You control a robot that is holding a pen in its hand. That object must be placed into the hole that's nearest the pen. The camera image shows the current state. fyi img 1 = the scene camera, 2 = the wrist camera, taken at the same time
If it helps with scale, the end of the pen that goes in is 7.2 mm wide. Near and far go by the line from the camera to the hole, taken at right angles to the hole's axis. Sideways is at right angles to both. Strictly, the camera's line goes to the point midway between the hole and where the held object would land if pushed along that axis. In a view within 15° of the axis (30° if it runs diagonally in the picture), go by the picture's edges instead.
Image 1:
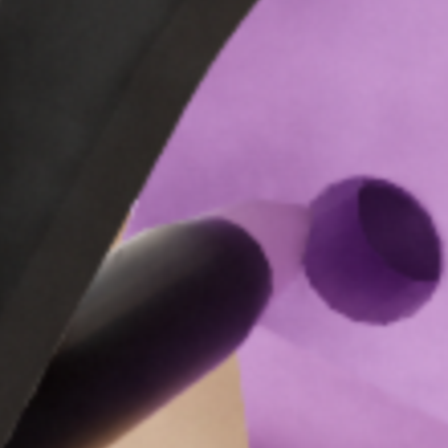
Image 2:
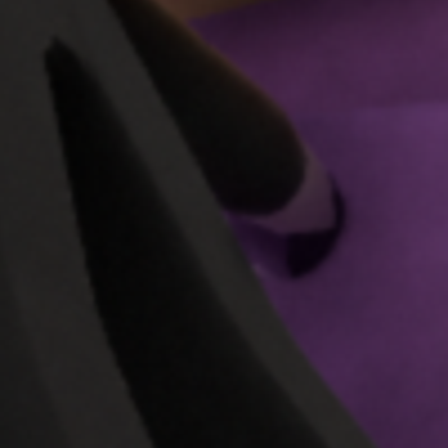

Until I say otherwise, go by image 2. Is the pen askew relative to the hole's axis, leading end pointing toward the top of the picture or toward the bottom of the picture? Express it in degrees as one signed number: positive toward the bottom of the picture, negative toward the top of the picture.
4

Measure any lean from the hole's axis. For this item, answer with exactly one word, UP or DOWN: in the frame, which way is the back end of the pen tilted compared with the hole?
UP

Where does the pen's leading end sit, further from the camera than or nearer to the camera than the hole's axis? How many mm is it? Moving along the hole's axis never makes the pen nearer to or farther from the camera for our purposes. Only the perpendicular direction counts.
Nearer, 5 mm

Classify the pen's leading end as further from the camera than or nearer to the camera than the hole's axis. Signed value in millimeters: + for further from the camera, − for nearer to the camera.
-5

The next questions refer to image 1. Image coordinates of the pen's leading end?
(314, 207)

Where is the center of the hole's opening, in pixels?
(370, 251)

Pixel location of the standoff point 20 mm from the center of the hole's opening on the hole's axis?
(256, 329)

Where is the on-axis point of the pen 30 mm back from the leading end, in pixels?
(106, 349)

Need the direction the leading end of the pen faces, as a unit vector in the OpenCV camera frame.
[0.28, -0.39, 0.88]

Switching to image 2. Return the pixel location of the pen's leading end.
(335, 227)

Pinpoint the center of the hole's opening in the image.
(285, 218)

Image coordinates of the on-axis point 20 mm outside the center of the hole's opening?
(173, 158)

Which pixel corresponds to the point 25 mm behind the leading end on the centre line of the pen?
(203, 126)

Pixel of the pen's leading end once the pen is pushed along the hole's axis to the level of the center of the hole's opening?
(336, 227)

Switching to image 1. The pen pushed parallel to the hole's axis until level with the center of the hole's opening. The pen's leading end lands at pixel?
(315, 206)

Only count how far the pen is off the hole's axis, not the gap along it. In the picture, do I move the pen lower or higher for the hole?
Move it lower in the picture.

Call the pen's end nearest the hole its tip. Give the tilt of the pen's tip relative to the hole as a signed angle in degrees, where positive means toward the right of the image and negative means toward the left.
+3°
